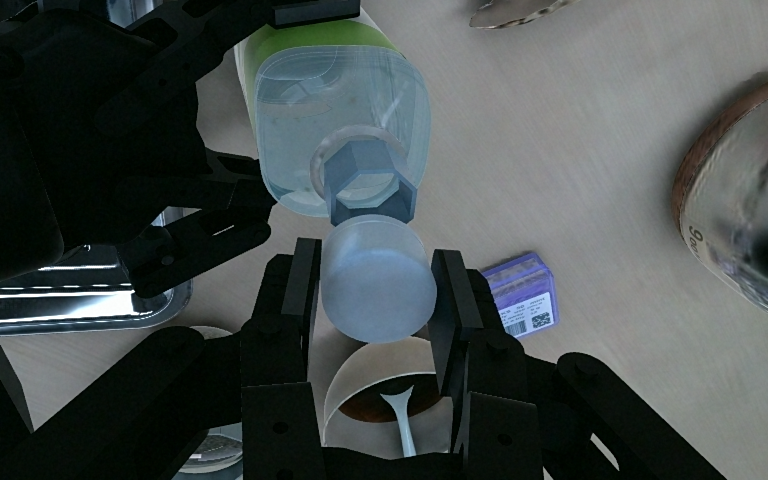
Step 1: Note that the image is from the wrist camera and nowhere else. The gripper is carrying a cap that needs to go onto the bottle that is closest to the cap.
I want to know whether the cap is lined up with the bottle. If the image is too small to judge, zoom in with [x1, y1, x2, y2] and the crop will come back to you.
[250, 110, 460, 320]
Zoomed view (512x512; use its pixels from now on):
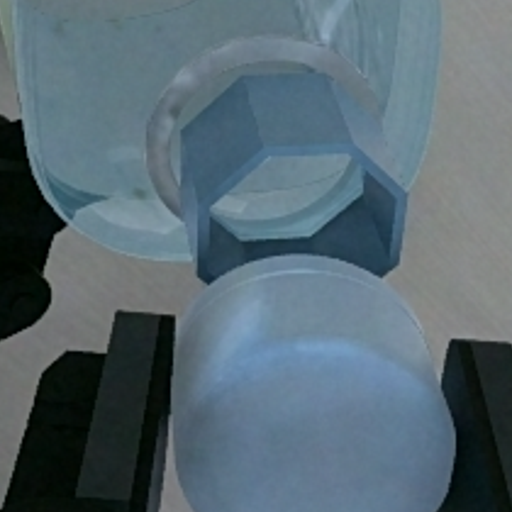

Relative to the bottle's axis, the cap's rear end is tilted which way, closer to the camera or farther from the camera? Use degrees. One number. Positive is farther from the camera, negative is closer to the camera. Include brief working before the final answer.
Leading end at [299, 368]
20 mm back along its center line: [301, 465]
If it were straight, that would be at [331, 485]
The difference has a component of 23.7 px closer to the camera
At about 6.2 px/mm, that's 23.7 / 6.2 = 3.8 mm
Its rear end leans asin(3.8 / 20) = 11° that way, so its leading end points farther from the camera
So: -11

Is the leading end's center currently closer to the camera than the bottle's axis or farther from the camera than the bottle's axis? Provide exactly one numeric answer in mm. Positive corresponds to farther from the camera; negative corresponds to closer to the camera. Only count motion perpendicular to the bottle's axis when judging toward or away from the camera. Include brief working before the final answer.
Leading end at [299, 368], bottle at [301, 235]
Gap along the axis ≈ 8.9 mm
Pushed straight on, it lands at [286, 323]
Its miss has a component of 79.7 px farther from the camera
Scale that way ≈ 6.25 px/mm
Offset = 79.7 / 6.25 = 12.8 mm
So: 12.8

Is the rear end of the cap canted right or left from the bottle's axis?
left
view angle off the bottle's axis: 37°
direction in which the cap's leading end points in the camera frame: [-0.03, -0.50, 0.86]
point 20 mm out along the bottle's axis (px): [333, 340]
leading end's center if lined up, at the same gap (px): [315, 280]
